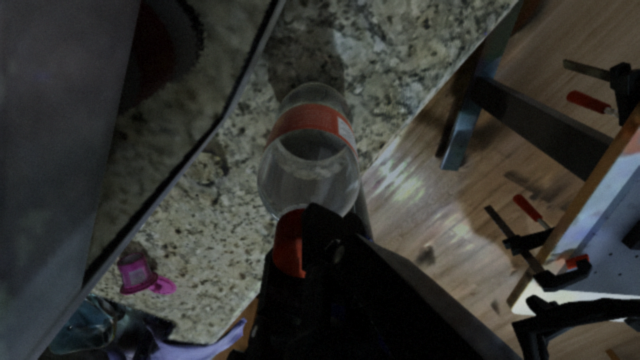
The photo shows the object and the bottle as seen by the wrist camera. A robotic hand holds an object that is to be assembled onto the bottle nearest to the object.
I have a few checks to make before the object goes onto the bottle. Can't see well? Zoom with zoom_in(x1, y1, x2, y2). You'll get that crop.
zoom_in(250, 170, 380, 300)
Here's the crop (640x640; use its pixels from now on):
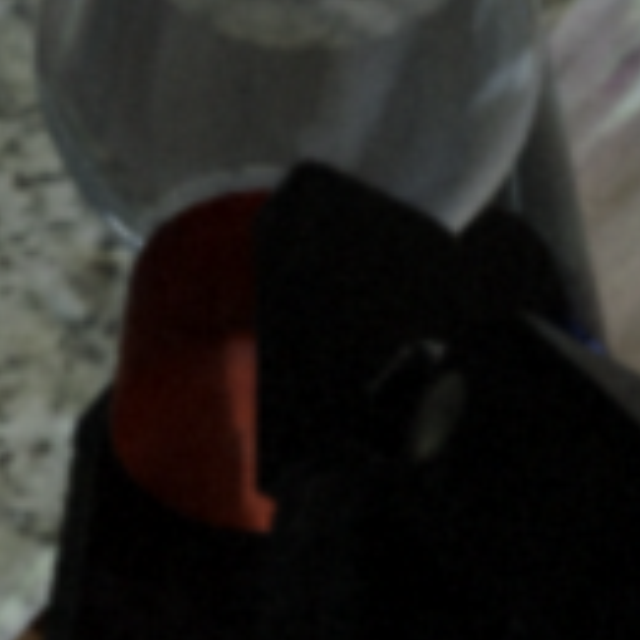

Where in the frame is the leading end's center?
(268, 297)

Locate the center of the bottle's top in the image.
(266, 298)

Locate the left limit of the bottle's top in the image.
(114, 284)

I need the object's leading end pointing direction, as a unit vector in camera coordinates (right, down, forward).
[-0.01, -0.55, 0.84]

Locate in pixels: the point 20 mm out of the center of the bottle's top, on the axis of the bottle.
(252, 437)

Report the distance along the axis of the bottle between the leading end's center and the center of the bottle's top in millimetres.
2.2 mm

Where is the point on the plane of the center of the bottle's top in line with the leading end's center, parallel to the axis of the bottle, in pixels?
(269, 284)

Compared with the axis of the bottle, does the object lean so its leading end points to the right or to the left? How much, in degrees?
1.9° left

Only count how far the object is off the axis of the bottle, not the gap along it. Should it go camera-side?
No.

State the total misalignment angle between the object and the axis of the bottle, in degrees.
2.2
